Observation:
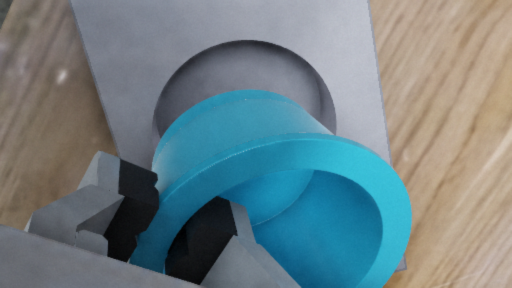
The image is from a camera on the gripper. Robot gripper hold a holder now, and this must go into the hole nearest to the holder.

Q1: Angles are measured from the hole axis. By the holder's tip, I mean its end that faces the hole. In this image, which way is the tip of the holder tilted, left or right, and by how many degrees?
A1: Left, 4.3 degrees
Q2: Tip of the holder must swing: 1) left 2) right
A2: 2
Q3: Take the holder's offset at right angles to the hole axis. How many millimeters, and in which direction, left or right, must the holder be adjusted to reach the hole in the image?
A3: 5 mm, right
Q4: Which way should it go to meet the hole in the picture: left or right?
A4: Right
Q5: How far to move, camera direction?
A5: 2 mm toward the camera.
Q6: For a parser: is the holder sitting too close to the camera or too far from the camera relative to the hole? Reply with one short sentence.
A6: It is too far from the camera.
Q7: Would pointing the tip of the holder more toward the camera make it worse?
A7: Yes
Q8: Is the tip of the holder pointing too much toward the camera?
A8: Yes
